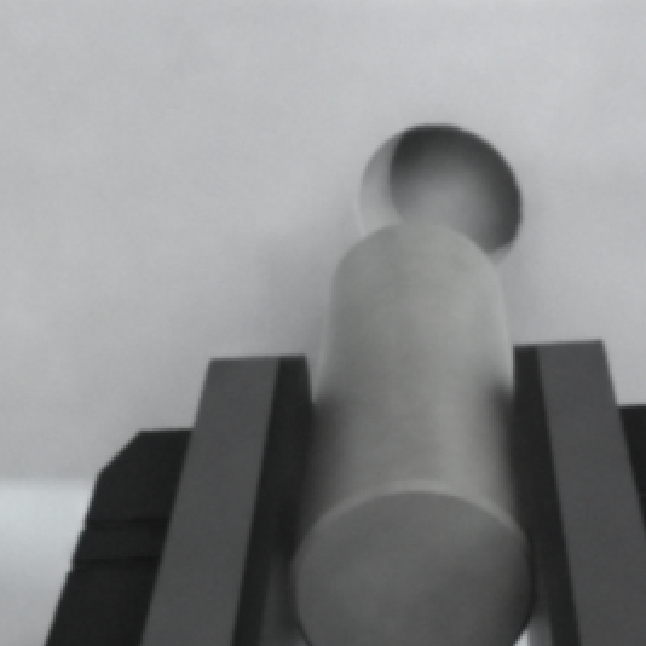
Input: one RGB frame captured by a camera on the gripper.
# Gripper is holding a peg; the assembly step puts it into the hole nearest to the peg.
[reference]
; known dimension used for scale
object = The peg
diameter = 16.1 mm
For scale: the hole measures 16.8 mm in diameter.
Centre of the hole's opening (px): [438, 207]
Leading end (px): [415, 301]
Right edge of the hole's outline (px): [520, 208]
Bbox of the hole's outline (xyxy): [357, 126, 520, 286]
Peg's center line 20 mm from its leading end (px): [415, 395]
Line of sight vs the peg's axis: 23 degrees
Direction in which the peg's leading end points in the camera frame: [-0.13, -0.35, 0.93]

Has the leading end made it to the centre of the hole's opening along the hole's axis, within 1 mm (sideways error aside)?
No
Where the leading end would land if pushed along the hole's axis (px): [449, 261]
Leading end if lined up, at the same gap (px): [403, 241]

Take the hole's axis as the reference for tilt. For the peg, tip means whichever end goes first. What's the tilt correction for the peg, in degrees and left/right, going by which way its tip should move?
12° right

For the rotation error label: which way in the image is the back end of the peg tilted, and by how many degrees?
Right, 12°

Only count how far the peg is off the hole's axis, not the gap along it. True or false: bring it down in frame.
False

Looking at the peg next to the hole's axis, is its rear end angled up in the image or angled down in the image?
Down

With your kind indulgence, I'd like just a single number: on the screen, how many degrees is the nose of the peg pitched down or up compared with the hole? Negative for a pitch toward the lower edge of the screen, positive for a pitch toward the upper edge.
+7°
